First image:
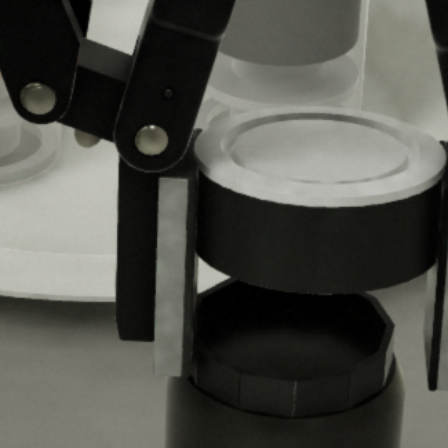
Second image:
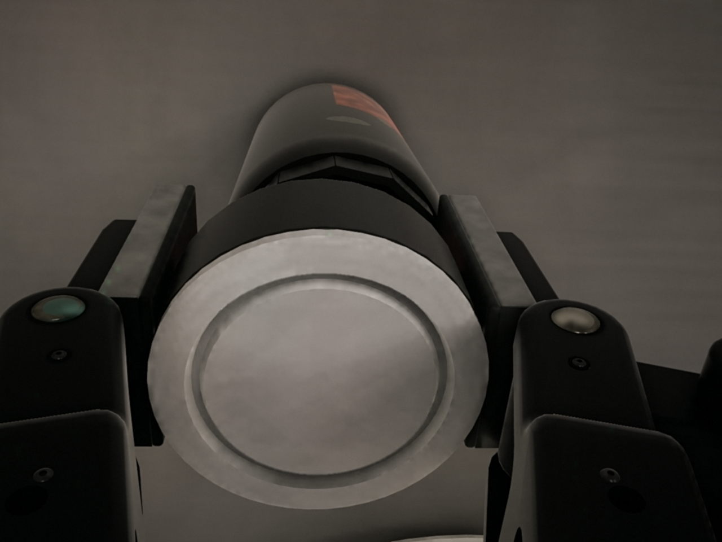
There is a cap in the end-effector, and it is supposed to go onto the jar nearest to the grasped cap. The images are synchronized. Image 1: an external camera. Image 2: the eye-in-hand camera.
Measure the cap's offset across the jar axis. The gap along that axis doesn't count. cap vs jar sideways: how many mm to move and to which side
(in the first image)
4 mm, left
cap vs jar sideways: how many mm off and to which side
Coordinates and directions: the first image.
4 mm, right
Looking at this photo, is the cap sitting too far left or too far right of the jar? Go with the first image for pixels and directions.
It's sitting too far right.
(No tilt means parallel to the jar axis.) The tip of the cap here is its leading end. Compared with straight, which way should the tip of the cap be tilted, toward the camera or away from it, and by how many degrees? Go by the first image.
Away from the camera, 6°
